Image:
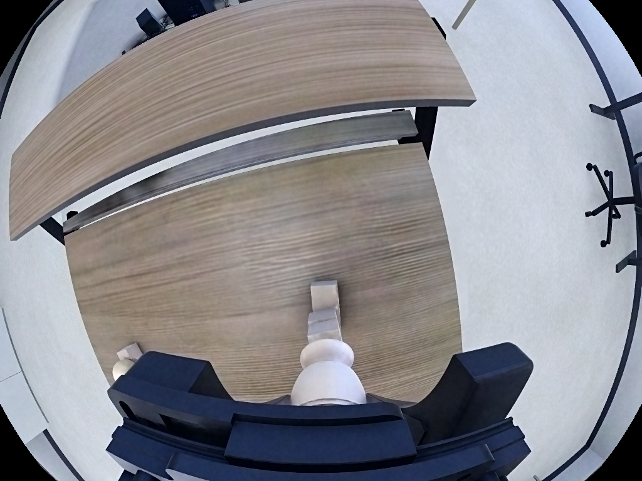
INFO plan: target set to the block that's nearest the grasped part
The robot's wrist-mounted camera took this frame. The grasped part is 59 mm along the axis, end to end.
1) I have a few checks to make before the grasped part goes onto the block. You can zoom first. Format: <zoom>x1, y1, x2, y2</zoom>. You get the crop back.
<zoom>250, 280, 390, 420</zoom>
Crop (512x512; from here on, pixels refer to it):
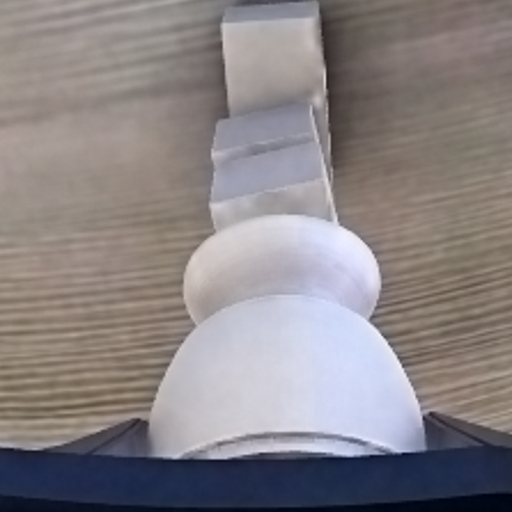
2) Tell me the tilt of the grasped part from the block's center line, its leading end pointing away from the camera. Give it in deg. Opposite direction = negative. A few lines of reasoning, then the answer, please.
If it were straight, the grasped part would be seen about 29° from end-on
It's seen about 44° from end-on
Its rear end leans 44 - 29 = 15° farther from the camera, so its leading end points closer to the camera
Answer: -15
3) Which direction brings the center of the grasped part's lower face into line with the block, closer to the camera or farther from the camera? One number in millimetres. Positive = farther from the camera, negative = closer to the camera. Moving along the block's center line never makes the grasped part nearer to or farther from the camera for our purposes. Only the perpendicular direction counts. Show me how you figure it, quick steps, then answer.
Leading end at [281, 285], block at [279, 245]
Gap along the axis ≈ 34.3 mm
Pushed straight on, it lands at [278, 218]
Its miss has a component of 26.3 px closer to the camera
Scale that way ≈ 3.56 px/mm
Offset = 26.3 / 3.56 = 7.4 mm
Answer: 7.4
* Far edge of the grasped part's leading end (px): [285, 348]
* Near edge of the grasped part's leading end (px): [277, 211]
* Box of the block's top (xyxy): [206, 179, 350, 306]
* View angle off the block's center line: 27 degrees
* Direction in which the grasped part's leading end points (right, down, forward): [0.00, -0.29, 0.96]
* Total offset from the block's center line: 7.4 mm
